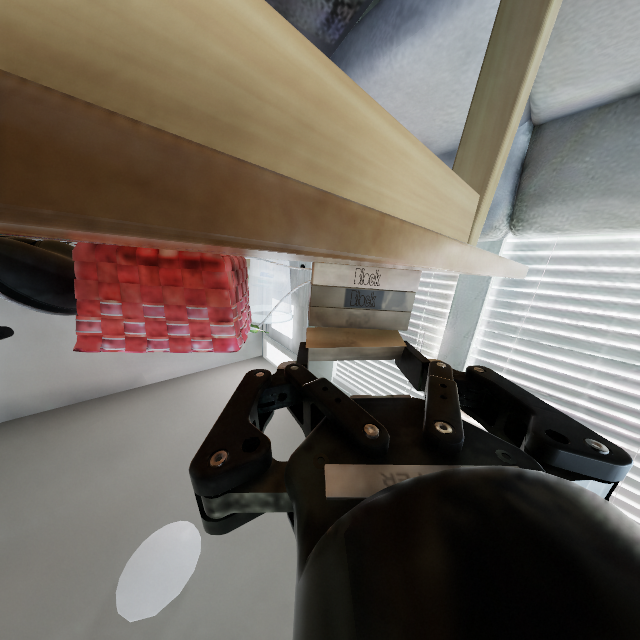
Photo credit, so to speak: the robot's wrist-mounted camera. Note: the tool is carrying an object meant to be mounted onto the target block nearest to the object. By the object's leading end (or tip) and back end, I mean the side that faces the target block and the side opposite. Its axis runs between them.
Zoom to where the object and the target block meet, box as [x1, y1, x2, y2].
[250, 240, 470, 460]
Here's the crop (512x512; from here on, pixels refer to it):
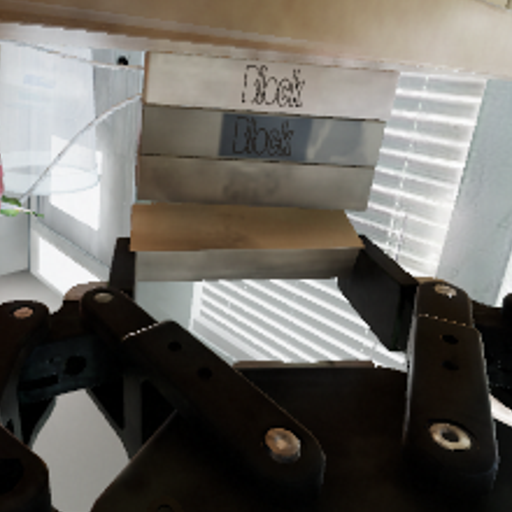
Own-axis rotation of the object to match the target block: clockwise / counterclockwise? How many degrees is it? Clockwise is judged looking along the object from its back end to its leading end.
Clockwise, 3°
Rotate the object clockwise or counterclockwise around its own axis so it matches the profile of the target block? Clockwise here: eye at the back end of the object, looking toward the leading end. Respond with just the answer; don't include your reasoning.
Clockwise
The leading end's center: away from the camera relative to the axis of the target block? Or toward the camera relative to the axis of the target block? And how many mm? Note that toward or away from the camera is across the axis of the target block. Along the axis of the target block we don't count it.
Can't tell exactly from this view: somewhere between 10.0 mm toward and 3.0 mm away. A closer look or another angle would help.
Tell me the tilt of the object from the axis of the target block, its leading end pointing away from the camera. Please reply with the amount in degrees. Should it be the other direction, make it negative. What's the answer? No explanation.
-21
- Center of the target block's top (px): (245, 195)
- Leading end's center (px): (242, 223)
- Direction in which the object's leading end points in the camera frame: [0.01, -0.81, -0.59]
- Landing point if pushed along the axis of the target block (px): (245, 198)
